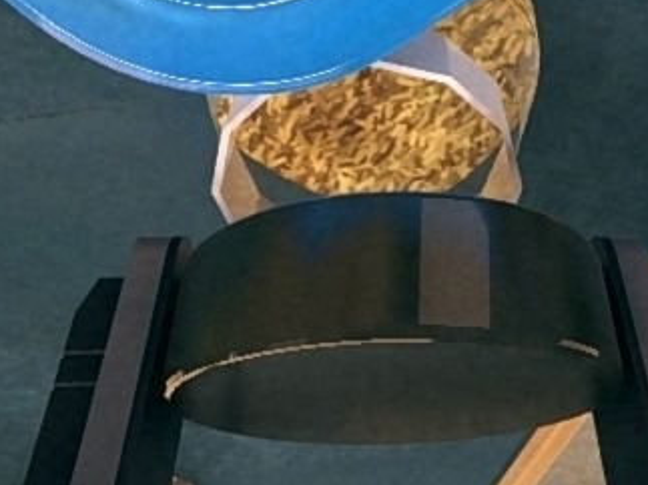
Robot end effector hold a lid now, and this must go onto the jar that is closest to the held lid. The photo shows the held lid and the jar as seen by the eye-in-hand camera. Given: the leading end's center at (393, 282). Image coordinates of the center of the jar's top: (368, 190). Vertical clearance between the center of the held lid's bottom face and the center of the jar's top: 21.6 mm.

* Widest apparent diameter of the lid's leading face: 414 px
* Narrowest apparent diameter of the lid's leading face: 154 px
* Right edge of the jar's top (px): (520, 191)
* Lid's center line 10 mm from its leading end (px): (394, 348)
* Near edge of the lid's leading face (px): (401, 187)
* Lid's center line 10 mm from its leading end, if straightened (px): (393, 337)
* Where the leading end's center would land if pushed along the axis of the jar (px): (392, 188)

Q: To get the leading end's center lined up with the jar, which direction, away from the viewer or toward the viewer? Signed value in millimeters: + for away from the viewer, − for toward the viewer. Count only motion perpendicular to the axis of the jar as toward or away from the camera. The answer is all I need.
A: 0.5

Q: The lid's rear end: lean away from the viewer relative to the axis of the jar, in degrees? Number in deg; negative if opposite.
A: 20.5

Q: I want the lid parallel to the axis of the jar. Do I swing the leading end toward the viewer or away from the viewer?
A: Away

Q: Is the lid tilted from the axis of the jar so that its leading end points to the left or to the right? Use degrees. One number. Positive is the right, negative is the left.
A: -1.1

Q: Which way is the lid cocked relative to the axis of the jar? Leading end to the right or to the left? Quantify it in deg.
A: 1.1 degrees left

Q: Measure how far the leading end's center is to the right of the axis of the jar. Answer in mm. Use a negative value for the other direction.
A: 4.6

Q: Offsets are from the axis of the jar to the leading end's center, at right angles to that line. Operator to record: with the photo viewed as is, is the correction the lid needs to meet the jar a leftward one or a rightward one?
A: Leftward
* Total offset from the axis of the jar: 4.7 mm
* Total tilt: 20.5 degrees
